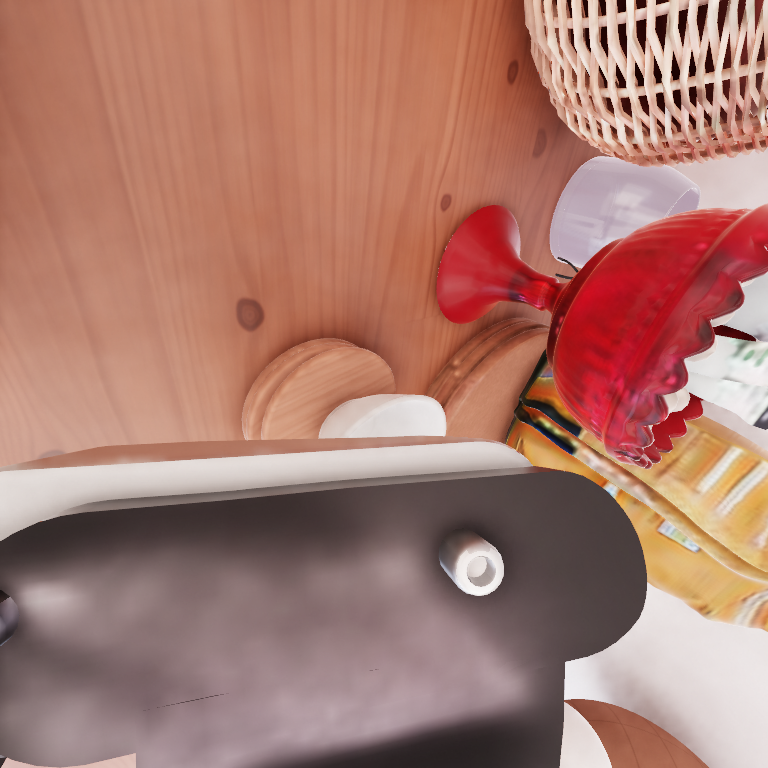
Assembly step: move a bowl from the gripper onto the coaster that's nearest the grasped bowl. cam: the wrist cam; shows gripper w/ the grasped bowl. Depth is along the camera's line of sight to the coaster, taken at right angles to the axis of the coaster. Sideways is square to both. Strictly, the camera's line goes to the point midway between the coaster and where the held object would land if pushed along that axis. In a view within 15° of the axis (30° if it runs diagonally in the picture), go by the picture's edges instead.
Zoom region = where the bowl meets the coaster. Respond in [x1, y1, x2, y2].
[230, 290, 500, 560]
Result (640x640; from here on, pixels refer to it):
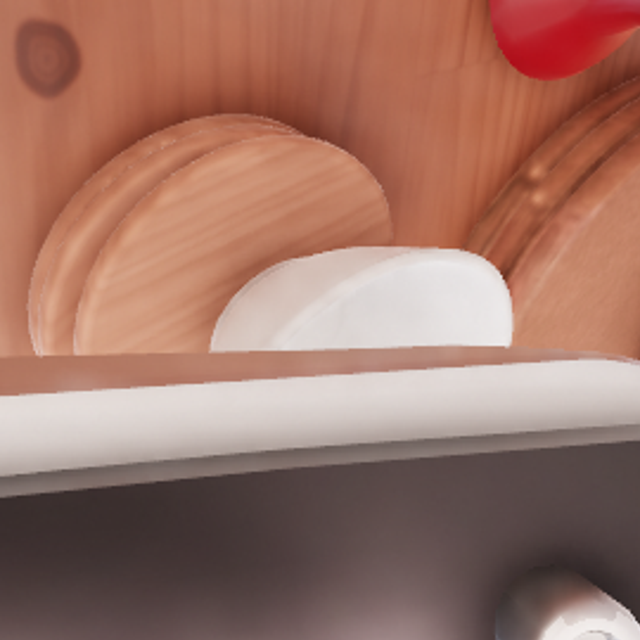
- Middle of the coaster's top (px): [254, 305]
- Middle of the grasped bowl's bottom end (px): [280, 325]
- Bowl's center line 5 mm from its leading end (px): [291, 336]
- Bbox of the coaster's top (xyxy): [84, 144, 394, 447]

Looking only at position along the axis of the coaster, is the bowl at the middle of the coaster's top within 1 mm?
No
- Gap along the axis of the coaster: 4.3 mm
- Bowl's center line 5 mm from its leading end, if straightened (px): [290, 336]

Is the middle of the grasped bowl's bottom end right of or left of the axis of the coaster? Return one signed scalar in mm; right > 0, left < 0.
1.2

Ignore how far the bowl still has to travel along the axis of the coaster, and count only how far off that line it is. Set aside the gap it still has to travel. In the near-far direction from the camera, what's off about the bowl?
It's too far from the camera.

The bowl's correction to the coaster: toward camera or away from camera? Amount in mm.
Toward camera, 7.3 mm.
